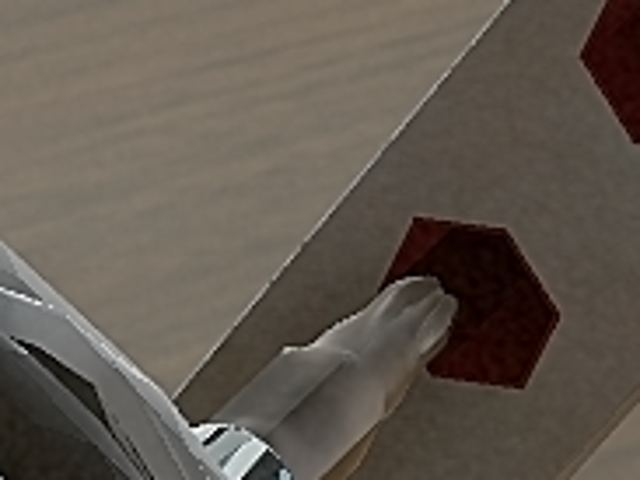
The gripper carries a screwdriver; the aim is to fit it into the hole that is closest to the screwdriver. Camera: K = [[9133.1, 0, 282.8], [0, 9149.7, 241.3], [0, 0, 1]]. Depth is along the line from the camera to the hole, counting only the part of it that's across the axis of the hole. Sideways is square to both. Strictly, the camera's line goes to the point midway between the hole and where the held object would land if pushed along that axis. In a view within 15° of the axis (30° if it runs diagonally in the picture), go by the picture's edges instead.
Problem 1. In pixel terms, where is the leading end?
(436, 297)
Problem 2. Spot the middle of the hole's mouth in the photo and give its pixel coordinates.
(469, 303)
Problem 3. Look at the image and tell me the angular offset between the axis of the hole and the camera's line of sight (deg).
38°
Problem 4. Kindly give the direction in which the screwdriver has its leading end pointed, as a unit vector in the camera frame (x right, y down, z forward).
[0.46, -0.42, 0.78]
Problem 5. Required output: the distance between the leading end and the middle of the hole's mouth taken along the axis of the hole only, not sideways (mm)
3.7 mm
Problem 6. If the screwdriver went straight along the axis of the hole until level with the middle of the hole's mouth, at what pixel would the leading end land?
(465, 269)
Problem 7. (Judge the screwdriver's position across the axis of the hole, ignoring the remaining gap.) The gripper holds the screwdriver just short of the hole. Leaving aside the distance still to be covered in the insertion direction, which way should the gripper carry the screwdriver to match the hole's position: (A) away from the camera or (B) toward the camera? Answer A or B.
A
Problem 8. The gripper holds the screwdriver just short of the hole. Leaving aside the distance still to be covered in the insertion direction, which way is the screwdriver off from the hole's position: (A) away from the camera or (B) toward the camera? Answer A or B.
B
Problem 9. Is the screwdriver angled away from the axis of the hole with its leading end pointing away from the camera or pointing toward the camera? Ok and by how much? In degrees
0°
